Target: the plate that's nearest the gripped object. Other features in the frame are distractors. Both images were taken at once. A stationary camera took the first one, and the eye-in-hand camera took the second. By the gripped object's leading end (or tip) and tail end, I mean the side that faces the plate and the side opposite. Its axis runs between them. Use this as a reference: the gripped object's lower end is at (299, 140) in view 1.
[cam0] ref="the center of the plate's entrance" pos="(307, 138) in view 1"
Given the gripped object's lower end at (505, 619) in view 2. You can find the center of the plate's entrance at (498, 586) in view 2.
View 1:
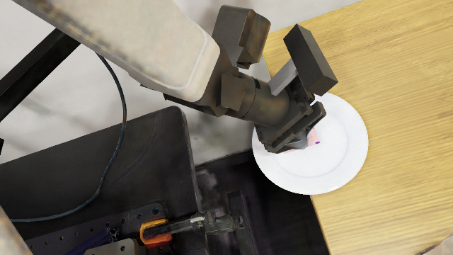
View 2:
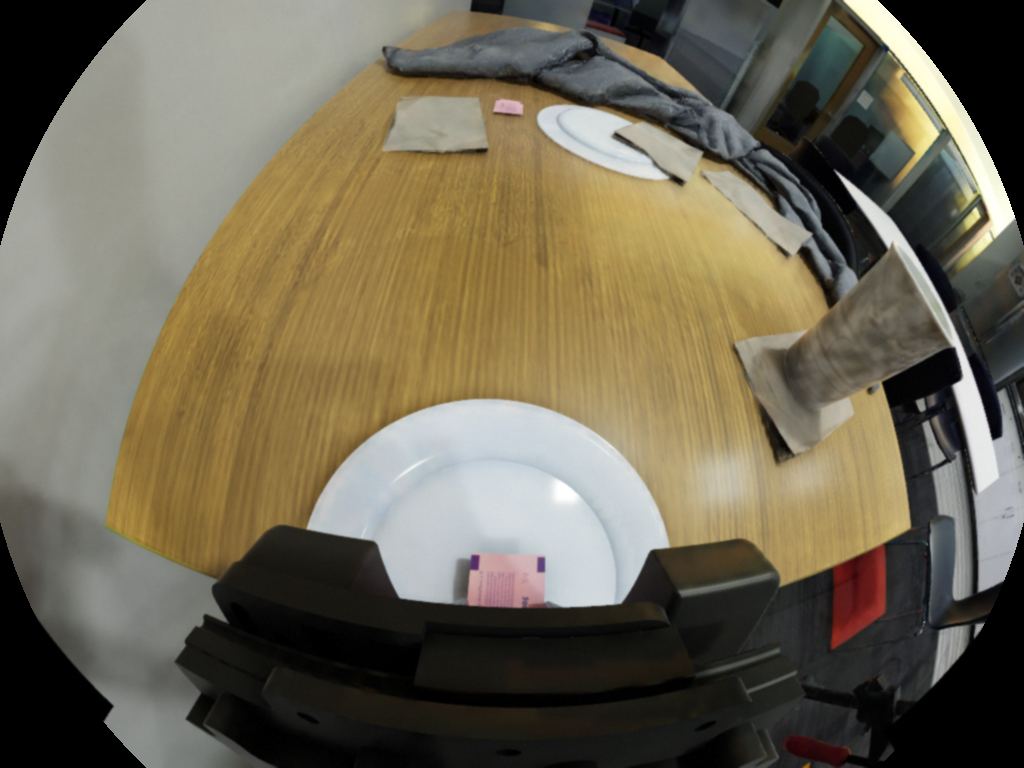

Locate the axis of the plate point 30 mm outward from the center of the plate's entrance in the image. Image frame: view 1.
(307, 131)
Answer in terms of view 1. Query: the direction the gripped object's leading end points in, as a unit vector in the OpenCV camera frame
[0.30, 0.52, 0.80]
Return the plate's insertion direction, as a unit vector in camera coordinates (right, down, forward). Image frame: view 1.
[0.26, 0.39, 0.88]
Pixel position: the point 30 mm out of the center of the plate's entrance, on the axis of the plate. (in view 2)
(509, 594)
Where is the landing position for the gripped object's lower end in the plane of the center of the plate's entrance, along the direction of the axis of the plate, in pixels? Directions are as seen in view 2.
(502, 615)
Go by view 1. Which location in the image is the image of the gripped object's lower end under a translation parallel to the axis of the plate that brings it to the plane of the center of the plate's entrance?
(299, 142)
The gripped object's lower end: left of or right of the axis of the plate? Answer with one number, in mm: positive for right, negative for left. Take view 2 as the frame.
+2.0
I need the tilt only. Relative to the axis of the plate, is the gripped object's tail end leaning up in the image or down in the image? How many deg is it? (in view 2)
0°
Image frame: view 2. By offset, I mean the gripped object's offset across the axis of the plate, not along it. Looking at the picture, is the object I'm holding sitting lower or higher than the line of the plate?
lower
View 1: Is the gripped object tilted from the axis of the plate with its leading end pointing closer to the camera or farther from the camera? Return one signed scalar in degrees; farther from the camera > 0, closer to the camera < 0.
-8
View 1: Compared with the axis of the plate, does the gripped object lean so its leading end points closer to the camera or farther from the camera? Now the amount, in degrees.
8° closer
